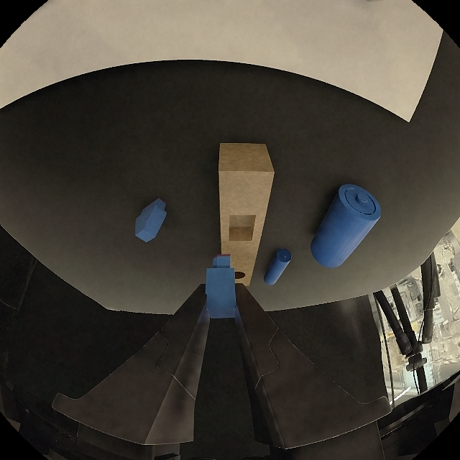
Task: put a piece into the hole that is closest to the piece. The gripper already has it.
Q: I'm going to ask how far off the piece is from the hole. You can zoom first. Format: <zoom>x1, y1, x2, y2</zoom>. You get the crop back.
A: <zoom>130, 210, 290, 370</zoom>
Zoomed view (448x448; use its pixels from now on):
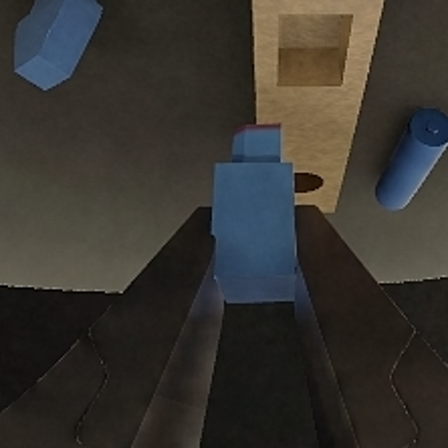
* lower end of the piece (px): (259, 145)
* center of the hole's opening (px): (312, 53)
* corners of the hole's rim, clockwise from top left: (278, 14), (353, 14), (341, 86), (277, 87)
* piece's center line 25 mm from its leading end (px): (258, 280)
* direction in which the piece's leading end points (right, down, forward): [-0.01, -0.81, 0.58]
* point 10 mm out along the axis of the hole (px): (315, 95)
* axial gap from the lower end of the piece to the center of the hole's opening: 19.1 mm
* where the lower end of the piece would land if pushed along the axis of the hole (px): (260, 62)
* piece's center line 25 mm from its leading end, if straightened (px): (259, 278)

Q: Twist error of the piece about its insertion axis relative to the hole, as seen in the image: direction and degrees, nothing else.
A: counterclockwise 3°

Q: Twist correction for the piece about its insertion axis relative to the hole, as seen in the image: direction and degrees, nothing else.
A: clockwise 3°

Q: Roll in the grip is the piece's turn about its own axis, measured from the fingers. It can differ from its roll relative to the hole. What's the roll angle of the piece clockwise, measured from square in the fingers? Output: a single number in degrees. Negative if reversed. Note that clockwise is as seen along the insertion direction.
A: -2

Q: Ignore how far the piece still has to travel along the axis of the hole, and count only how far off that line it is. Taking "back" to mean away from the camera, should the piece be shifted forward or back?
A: forward

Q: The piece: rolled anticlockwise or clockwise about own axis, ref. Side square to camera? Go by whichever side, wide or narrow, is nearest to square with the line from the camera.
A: anticlockwise

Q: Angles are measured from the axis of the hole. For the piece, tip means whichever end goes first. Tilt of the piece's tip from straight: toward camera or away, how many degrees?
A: Toward, 3°
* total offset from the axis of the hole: 10.8 mm
